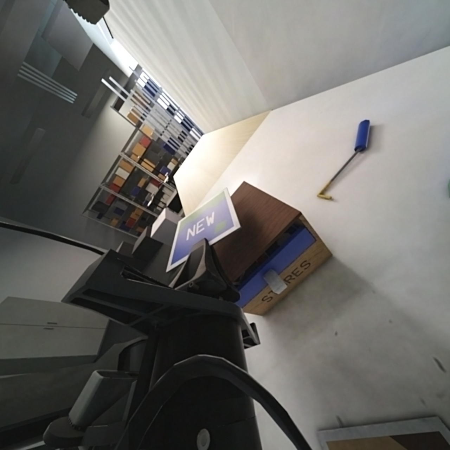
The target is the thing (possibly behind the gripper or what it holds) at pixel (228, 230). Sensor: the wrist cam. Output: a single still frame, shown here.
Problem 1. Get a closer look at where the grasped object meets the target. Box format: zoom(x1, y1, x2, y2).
zoom(110, 110, 390, 390)
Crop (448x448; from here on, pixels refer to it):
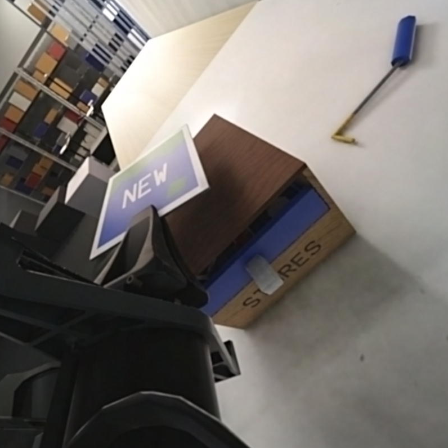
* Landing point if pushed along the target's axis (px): (179, 203)
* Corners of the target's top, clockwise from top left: (214, 112), (307, 162), (154, 313), (132, 208)
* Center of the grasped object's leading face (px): (147, 183)
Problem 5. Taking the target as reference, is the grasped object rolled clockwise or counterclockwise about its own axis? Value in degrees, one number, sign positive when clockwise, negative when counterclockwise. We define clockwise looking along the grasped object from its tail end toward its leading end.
+11.9
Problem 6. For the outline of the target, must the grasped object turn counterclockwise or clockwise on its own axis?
Counterclockwise
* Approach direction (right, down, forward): [0.69, 0.47, 0.55]
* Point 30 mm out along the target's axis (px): (169, 179)
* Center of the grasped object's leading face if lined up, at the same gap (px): (158, 172)
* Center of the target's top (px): (190, 193)
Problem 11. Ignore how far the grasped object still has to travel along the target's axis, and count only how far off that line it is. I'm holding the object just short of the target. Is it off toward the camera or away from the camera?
It's off away from the camera.
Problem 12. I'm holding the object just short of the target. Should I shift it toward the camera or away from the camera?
I should shift it toward the camera.
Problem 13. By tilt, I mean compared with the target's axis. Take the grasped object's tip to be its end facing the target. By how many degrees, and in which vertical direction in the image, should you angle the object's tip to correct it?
10.9° up
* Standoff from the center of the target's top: 44.7 mm
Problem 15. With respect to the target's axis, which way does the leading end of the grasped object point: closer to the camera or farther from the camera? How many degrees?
Farther, 0.9°
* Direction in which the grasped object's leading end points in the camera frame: [0.57, 0.62, 0.55]
